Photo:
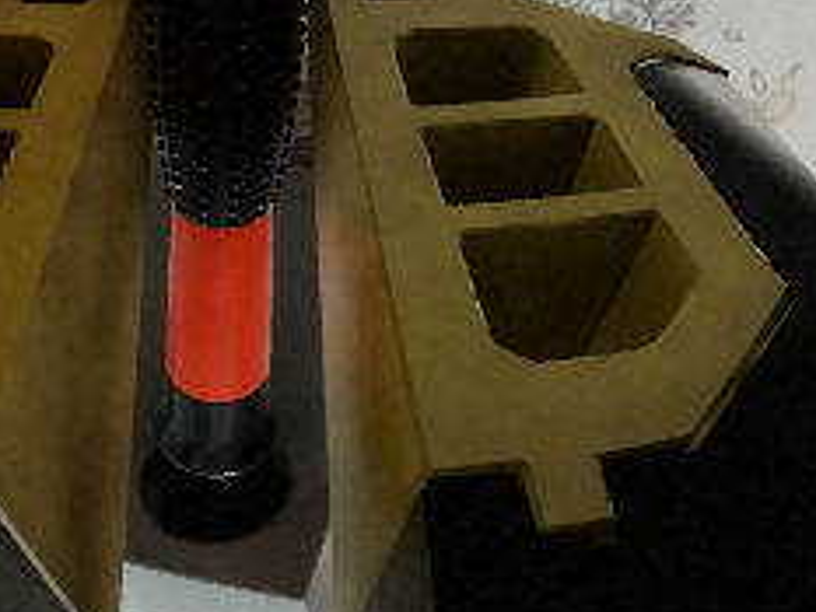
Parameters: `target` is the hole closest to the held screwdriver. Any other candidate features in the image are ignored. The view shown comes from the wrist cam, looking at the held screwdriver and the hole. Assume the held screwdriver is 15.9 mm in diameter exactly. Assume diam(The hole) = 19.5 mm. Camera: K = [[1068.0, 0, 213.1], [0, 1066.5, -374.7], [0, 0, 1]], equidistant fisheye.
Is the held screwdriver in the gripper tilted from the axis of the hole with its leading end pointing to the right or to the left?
left
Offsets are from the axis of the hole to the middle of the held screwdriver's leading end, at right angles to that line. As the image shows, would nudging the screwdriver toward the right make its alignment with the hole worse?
Yes
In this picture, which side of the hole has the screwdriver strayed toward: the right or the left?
It has strayed toward the right.
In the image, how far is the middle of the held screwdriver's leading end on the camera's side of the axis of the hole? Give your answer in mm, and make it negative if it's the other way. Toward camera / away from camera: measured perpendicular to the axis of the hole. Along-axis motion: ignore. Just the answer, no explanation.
-5.9
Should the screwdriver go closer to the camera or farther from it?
Closer
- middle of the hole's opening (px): [214, 479]
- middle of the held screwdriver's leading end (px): [215, 430]
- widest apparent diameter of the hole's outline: 155 px
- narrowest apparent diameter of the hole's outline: 123 px
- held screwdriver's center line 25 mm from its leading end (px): [218, 325]
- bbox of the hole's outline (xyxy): [138, 418, 292, 543]
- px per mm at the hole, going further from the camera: 6.4
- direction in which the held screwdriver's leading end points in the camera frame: [-0.01, 0.96, 0.28]
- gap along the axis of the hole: 2.4 mm
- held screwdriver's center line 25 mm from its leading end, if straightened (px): [176, 329]
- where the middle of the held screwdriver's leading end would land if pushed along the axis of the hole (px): [218, 439]
